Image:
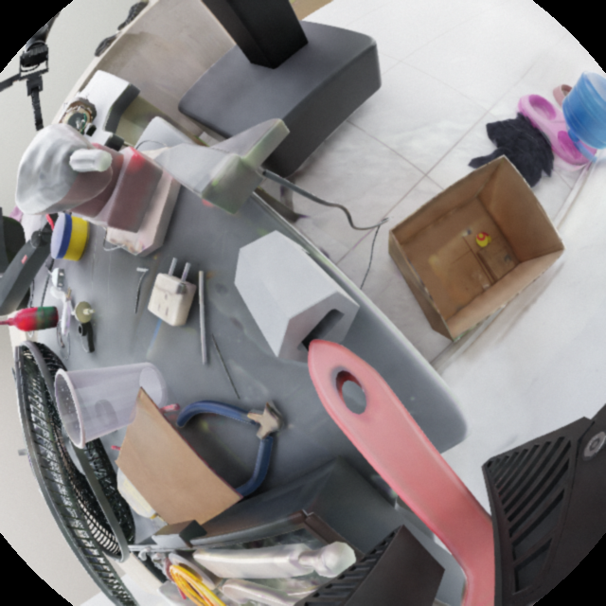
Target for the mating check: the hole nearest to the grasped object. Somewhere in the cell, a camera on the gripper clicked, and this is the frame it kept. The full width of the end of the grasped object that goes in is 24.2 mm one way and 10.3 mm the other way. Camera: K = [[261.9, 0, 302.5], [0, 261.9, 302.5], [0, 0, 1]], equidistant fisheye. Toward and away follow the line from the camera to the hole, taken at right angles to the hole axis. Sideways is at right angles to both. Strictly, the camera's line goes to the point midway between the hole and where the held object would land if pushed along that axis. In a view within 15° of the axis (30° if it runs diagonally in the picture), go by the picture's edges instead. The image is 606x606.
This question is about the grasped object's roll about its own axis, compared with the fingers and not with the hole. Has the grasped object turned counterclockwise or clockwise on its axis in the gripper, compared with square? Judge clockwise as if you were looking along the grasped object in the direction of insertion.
Clockwise

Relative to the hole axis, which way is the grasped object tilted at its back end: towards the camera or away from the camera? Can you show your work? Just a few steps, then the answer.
If it were straight, the grasped object would be seen about 60° from end-on
It's seen about 56° from end-on
Its back end leans 60 - 56 = 4° towards the camera, so its leading end points away from the camera
Final answer: Towards

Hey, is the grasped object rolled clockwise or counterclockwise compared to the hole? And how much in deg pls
Clockwise, 23 degrees

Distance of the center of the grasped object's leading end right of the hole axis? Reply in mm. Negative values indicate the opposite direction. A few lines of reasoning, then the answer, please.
Leading end at (314, 344), hole at (320, 331)
Gap along the axis ≈ 3.2 mm
Pushed straight in, it lands at (310, 339)
Its miss has a component of 12.5 px left
Scale that way ≈ 2.22 px/mm
Offset = 12.5 / 2.22 = 5.6 mm
Final answer: -5.6

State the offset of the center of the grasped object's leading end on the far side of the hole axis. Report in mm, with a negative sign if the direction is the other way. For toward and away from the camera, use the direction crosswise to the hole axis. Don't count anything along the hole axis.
0.3

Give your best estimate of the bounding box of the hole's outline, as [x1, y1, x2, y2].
[294, 307, 345, 352]

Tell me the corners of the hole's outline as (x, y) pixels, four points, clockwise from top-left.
(332, 307), (345, 314), (309, 352), (294, 349)

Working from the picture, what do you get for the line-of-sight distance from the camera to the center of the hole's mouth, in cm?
11.8 cm

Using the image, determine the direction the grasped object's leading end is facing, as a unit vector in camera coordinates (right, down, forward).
[-0.49, -0.56, 0.67]

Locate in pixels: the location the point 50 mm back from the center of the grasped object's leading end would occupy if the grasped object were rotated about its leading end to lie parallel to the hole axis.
(384, 436)

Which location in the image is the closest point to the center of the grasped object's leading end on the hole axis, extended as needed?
(324, 336)

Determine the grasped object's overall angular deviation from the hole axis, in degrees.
4 degrees
